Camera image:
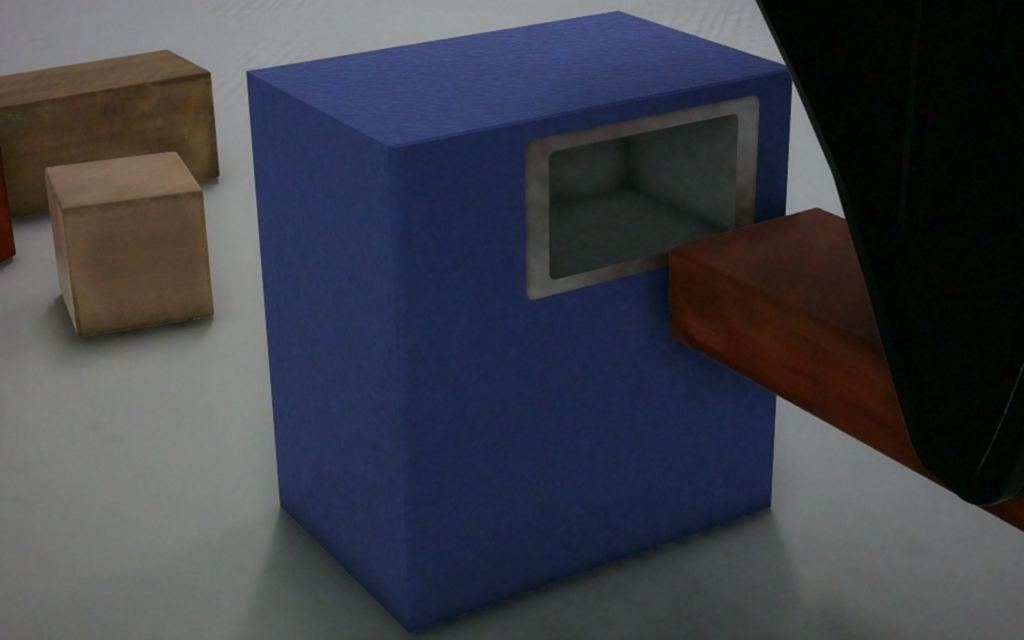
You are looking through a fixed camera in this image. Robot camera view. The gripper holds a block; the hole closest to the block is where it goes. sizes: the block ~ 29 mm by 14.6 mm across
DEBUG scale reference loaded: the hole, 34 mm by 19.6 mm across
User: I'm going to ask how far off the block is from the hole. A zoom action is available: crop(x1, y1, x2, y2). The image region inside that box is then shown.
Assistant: crop(380, 0, 980, 600)
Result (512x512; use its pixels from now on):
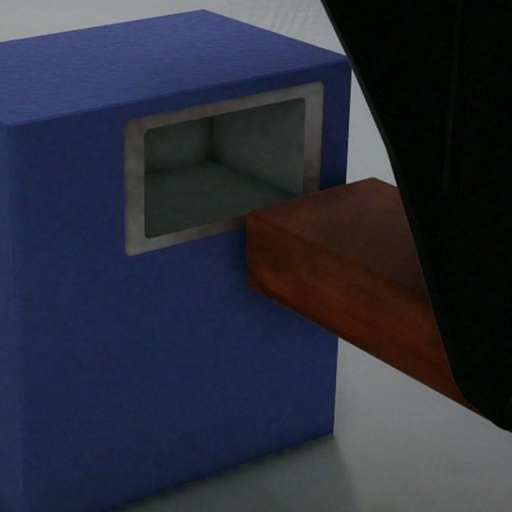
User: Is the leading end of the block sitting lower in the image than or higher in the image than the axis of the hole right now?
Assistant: Lower
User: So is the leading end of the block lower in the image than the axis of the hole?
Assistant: Yes
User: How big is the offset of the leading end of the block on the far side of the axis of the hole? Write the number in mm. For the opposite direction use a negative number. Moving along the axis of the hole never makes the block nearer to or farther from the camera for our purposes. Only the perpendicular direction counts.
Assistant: 19.0
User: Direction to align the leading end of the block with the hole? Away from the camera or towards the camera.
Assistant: Towards
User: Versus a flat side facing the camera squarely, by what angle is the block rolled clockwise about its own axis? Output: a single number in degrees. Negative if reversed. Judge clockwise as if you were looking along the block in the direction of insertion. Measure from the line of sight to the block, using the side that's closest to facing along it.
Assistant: -33
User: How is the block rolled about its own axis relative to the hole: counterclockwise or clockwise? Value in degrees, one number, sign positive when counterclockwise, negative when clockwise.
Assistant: 1
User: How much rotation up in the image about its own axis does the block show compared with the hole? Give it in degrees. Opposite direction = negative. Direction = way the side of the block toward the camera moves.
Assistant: -1
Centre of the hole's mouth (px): (226, 166)
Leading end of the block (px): (309, 230)
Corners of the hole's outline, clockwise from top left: (143, 129), (306, 96), (302, 200), (144, 240)
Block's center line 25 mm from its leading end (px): (406, 276)
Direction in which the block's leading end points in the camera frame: [-0.53, -0.33, 0.78]
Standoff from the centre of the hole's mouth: 5.7 mm
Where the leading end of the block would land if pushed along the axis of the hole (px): (289, 220)
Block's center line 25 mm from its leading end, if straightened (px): (405, 276)
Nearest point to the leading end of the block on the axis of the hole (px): (246, 176)
